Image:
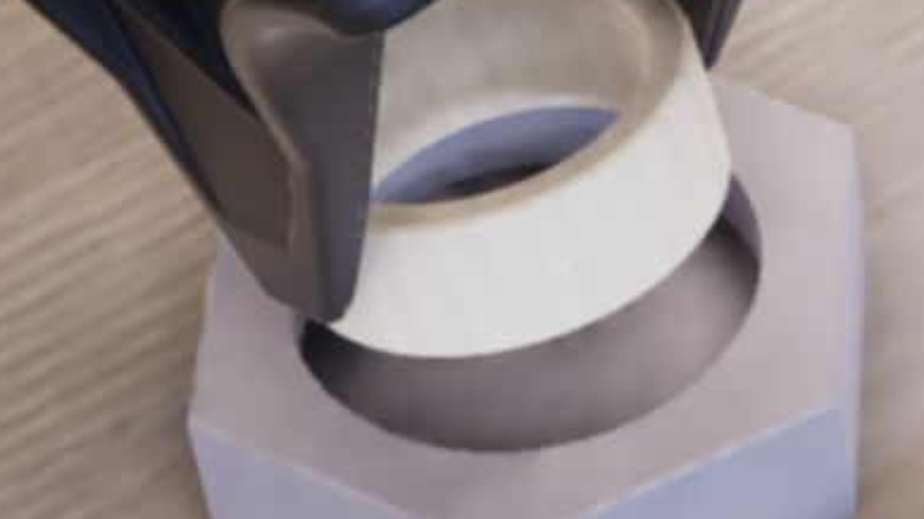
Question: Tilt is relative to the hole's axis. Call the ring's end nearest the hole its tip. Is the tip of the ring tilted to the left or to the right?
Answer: The tip is tilted to the right.

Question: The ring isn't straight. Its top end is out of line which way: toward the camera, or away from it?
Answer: away

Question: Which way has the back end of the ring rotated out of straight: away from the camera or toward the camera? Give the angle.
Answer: Away from the camera, 11°
